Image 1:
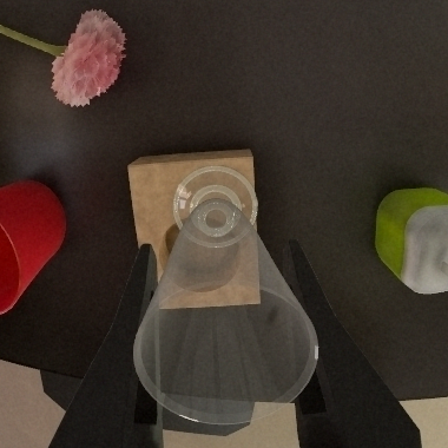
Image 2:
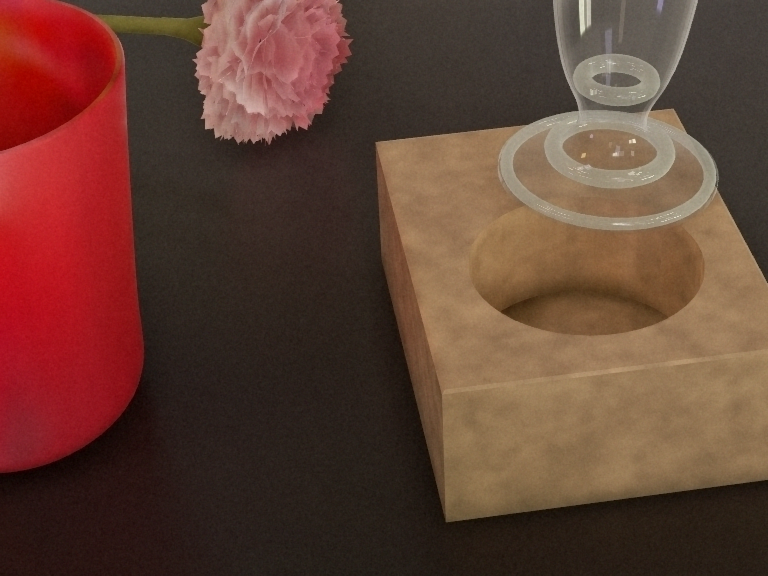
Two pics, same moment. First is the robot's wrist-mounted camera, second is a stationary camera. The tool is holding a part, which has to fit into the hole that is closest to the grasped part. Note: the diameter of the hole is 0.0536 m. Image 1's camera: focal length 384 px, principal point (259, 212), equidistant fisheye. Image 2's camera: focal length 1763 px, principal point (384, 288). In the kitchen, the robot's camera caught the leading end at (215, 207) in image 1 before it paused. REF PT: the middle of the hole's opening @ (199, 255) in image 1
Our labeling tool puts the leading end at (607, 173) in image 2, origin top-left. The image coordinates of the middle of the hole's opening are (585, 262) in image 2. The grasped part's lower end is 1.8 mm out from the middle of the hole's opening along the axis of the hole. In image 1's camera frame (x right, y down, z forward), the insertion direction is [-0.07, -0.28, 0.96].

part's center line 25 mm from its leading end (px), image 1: (216, 219)
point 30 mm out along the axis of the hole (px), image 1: (195, 276)
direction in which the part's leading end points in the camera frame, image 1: [-0.13, -0.28, 0.95]
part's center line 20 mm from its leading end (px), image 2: (614, 101)
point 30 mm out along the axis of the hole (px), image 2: (589, 150)
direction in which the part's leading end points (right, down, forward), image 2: [-0.01, 0.81, 0.59]
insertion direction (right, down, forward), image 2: [0.04, 0.80, 0.60]
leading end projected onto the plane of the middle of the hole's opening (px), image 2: (606, 179)
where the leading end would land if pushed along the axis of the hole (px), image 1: (215, 206)

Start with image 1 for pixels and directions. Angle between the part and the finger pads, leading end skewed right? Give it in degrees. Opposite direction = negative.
-0.5

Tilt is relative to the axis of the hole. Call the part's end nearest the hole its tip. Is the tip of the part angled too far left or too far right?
Too far left

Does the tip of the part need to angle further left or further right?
Further right

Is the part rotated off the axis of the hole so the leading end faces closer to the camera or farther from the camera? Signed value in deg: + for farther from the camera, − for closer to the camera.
1.0

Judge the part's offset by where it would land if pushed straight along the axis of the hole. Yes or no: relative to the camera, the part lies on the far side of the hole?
No

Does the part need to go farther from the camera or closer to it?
Farther from the camera, by 34.6 mm.

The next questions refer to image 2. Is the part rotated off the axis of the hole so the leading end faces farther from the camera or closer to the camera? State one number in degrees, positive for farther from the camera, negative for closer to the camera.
-1.1

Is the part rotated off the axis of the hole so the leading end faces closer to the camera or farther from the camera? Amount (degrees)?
1.1° closer
